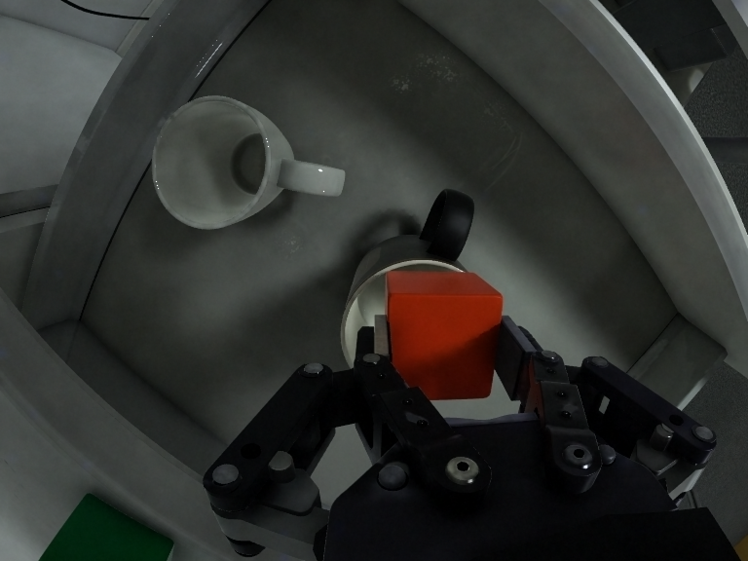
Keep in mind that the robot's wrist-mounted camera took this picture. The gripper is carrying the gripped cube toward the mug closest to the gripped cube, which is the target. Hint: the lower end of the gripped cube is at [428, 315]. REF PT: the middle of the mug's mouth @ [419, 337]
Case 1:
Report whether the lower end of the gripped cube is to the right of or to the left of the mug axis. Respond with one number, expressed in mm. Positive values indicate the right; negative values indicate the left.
8.4

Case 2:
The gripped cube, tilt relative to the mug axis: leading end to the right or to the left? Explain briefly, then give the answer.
Leading end at [428, 315]
30 mm back along its center line: [437, 335]
If it were straight, that would be at [436, 339]
The difference has a component of 1.7 px to the right
At about 2.11 px/mm, that's 1.7 / 2.11 = 0.8 mm
Its tail end leans asin(0.8 / 30) = 2° that way, so its leading end points to the left
Answer: Left

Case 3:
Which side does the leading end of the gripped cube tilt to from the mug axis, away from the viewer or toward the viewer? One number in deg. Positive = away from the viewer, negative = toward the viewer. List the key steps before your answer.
If it were straight, the gripped cube would be seen about 23° from end-on
It's seen about 20° from end-on
Its tail end leans 23 - 20 = 3° toward the viewer, so its leading end points away from the viewer
Answer: 3

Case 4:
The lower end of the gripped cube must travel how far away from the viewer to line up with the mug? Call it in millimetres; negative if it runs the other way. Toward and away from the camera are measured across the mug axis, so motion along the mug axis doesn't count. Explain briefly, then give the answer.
Leading end at [428, 315], mug at [419, 337]
Gap along the axis ≈ 3.2 mm
Pushed straight in, it lands at [427, 313]
Its miss has a component of 20.3 px toward the viewer
Scale that way ≈ 1.61 px/mm
Offset = 20.3 / 1.61 = 12.6 mm
Answer: 12.6

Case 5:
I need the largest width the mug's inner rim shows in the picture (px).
148 px

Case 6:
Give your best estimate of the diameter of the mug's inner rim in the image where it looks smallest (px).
132 px

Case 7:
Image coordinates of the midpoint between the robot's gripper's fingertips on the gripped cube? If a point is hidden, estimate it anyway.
[439, 333]

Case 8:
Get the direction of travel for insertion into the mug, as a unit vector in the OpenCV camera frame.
[0.01, -0.28, 0.96]

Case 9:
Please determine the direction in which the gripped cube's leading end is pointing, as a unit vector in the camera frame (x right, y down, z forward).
[0.00, -0.22, 0.98]

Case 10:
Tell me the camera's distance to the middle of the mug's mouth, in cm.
21.3 cm

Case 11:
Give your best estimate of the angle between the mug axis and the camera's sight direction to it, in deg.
26 degrees
